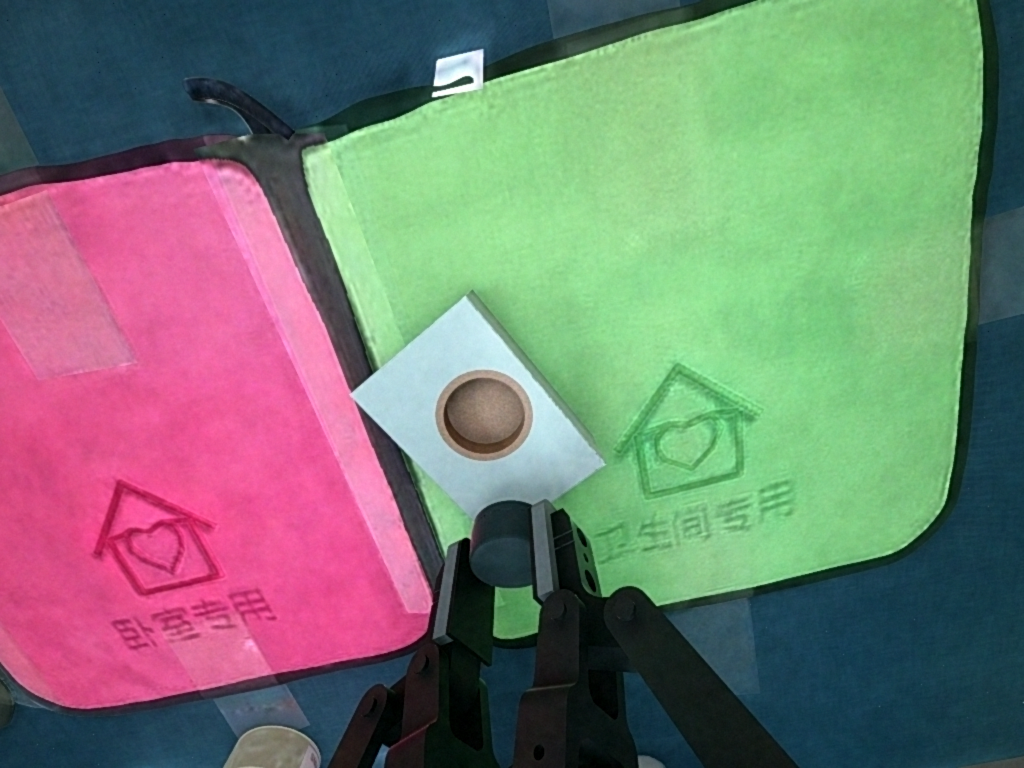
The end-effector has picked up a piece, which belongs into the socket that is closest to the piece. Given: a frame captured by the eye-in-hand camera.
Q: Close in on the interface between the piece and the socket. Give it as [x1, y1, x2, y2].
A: [330, 300, 680, 650]
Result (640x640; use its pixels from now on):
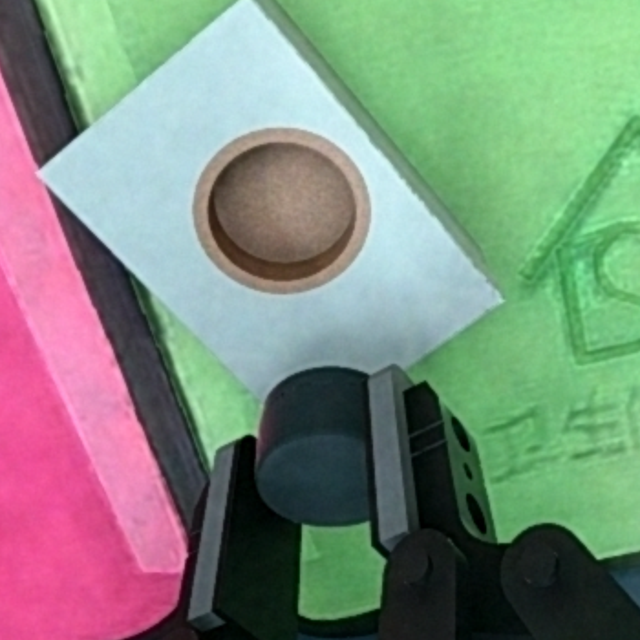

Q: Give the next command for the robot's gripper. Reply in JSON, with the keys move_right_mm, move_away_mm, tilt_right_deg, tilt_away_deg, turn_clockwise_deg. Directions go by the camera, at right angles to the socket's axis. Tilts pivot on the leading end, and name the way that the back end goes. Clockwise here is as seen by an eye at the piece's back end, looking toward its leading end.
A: {"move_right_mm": -13.4, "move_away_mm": -32.6, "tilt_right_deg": 0, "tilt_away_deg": -14, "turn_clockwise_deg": 0}

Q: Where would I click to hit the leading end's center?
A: [331, 413]

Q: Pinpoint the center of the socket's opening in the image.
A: [282, 213]

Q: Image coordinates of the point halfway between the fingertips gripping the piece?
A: [331, 456]

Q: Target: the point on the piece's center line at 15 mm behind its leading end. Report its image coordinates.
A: [330, 474]

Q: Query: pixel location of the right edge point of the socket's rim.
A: [356, 217]

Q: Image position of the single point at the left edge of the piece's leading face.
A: [261, 409]

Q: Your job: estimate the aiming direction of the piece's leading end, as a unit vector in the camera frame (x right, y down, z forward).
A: [0.01, -0.51, 0.86]

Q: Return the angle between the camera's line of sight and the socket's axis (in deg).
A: 21.6°

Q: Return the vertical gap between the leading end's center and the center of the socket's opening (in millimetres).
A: 30.3 mm

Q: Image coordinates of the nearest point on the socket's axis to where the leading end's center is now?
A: [273, 269]

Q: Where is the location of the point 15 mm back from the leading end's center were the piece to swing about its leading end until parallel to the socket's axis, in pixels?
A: [331, 461]
